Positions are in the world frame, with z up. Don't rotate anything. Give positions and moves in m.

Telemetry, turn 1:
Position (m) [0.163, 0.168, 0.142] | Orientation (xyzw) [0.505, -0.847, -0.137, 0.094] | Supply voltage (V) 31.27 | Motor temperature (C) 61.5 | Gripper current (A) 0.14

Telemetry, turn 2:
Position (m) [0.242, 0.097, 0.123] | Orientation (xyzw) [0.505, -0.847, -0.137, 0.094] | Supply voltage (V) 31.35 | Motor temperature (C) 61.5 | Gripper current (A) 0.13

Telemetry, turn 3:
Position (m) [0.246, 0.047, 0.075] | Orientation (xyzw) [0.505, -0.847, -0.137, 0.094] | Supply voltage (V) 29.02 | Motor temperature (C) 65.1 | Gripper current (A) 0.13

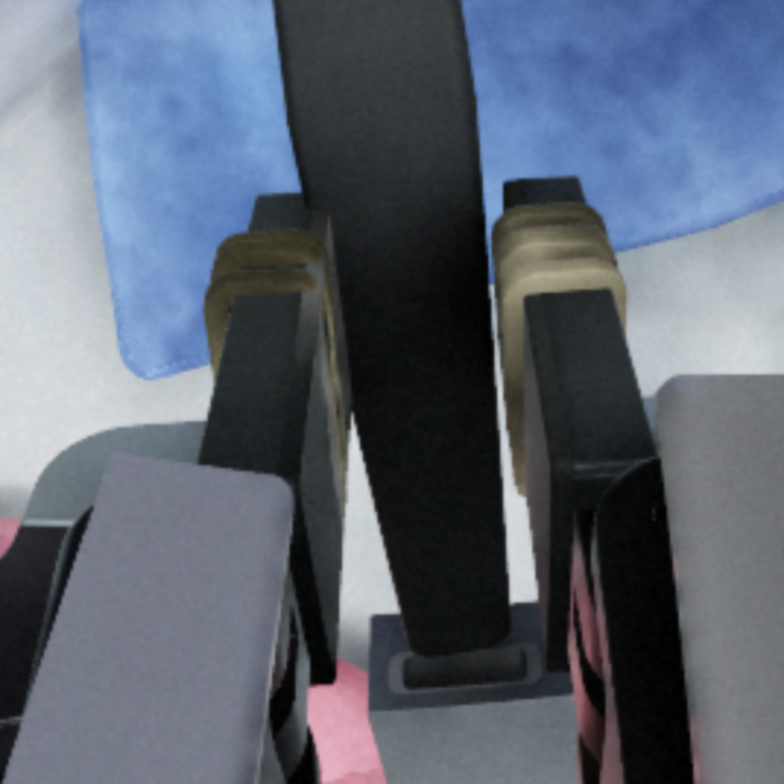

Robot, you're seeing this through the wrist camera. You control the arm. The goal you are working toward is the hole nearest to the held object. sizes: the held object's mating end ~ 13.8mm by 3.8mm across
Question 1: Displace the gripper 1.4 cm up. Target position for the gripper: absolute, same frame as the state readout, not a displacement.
[0.246, 0.047, 0.089]
